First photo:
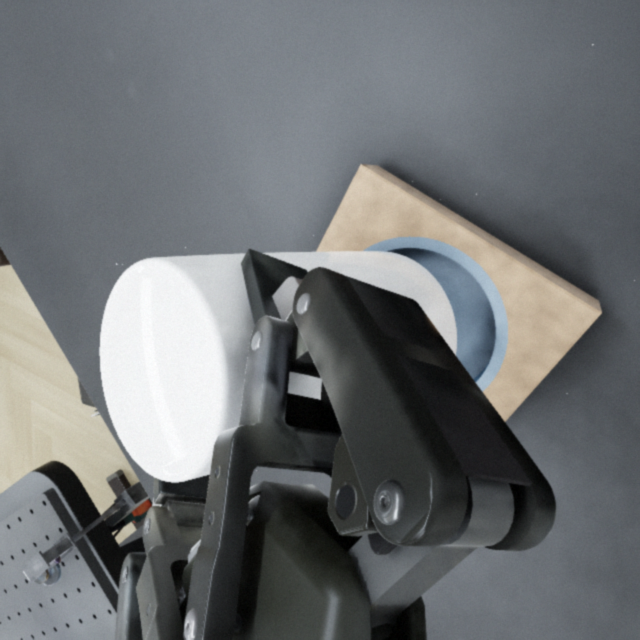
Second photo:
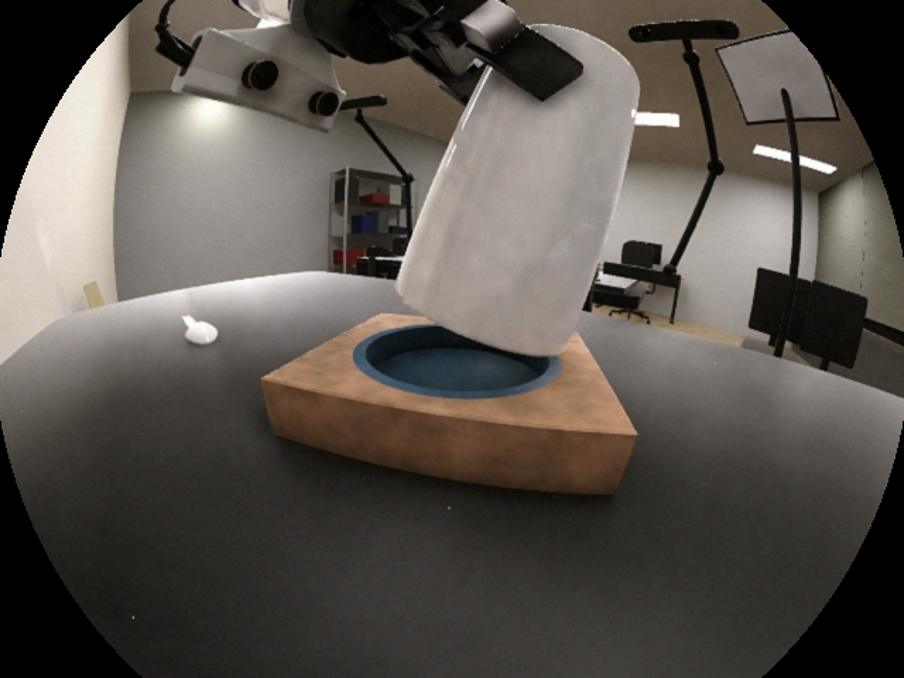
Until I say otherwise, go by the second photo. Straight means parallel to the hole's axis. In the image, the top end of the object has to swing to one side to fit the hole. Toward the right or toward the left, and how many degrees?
Toward the left, 16.1°
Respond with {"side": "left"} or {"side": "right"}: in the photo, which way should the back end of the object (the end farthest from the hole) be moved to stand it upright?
{"side": "left"}
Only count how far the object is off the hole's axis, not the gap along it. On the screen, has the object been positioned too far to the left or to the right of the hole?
It has been positioned too far to the right.
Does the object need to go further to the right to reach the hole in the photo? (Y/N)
N
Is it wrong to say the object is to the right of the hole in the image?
No
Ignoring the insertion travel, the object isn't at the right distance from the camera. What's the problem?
It's too far from the camera.
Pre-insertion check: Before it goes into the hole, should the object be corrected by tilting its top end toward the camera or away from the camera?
Its top end should be tilted 3.3° away from the camera.
